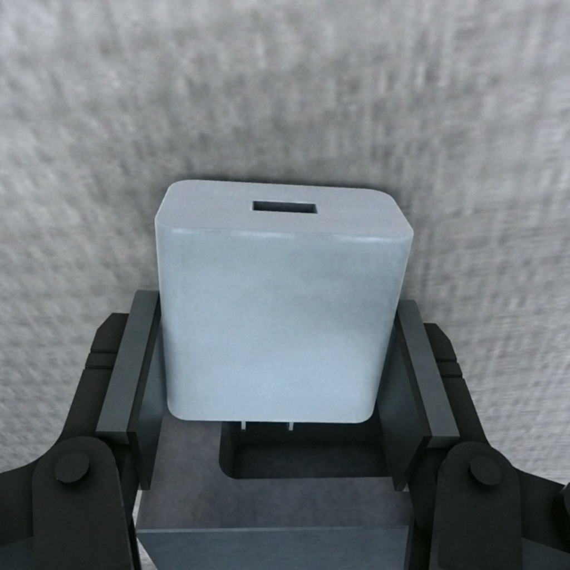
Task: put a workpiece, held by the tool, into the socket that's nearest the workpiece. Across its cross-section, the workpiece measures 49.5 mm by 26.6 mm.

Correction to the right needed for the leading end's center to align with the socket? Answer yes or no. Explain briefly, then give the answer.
Leading end at (266, 428), socket at (312, 428)
Gap along the axis ≈ 2.9 mm
Pushed straight in, it lands at (266, 434)
Its miss has a component of 45.7 px to the left
Scale that way ≈ 3.6 px/mm
Offset = 45.7 / 3.6 = 12.7 mm
Answer: yes

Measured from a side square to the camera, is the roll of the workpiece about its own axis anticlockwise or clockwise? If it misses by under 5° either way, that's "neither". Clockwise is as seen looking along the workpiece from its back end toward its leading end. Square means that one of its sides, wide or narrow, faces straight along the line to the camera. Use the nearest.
neither

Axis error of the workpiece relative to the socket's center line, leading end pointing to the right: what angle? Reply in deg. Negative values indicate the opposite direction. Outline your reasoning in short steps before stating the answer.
Leading end at (266, 428)
50 mm back along its center line: (278, 269)
If it were straight, that would be at (257, 303)
The difference has a component of 19.1 px to the right
At about 4.75 px/mm, that's 19.1 / 4.75 = 4.0 mm
Its back end leans asin(4.0 / 50) = 5° that way, so its leading end points to the left
Answer: -5

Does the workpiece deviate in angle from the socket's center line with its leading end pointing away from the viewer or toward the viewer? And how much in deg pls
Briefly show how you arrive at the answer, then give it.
If it were straight, the workpiece would be seen about 29° from end-on
It's seen about 42° from end-on
Its back end leans 42 - 29 = 13° away from the viewer, so its leading end points toward the viewer
Answer: toward, 13°

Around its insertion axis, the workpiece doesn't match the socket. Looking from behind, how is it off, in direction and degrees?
Counter-clockwise by 2°

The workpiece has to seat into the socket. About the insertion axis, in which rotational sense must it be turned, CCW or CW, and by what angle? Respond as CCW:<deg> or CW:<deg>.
CW:2

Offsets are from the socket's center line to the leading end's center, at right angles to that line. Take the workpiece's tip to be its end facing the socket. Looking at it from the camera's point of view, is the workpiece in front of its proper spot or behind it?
front

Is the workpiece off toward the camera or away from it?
toward

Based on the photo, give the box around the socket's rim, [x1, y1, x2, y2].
[216, 384, 413, 479]

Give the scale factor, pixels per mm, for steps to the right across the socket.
3.6

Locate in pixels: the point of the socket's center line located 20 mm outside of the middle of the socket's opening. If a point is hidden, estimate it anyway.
(314, 388)

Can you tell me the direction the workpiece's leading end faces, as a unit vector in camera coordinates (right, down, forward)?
[-0.07, 0.85, 0.52]
